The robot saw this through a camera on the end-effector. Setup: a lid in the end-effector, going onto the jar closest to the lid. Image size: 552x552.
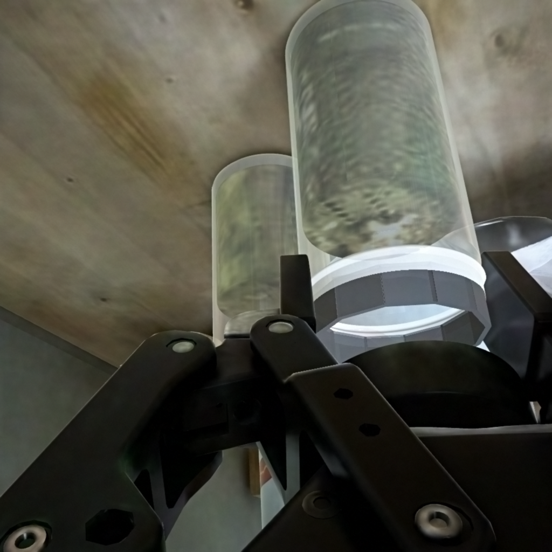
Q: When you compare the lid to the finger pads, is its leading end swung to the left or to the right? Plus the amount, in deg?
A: 0 deg

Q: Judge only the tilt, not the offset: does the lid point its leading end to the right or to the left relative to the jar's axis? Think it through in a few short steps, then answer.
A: Leading end at (411,415)
10 mm back along its center line: (419,453)
If it were straight, that would be at (418,459)
The difference has a component of 1.7 px to the right
At about 4.67 px/mm, that's 1.7 / 4.67 = 0.4 mm
Its rear end leans asin(0.4 / 10) = 2° that way, so its leading end points to the left
So: left

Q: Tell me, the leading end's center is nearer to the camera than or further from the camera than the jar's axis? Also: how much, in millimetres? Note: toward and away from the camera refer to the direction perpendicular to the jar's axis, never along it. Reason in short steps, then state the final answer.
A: Leading end at (411,415), jar at (398,341)
Gap along the axis ≈ 20.2 mm
Pushed straight on, it lands at (398,333)
Its miss has a component of 7.8 px nearer to the camera
Scale that way ≈ 1.54 px/mm
Offset = 7.8 / 1.54 = 5.1 mm
So: nearer, 5.1 mm

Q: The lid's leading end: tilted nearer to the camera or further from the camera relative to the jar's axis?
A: further

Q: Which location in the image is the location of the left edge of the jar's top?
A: (310,353)

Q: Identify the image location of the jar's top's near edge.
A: (392,304)

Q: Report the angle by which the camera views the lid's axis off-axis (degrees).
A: 55 deg
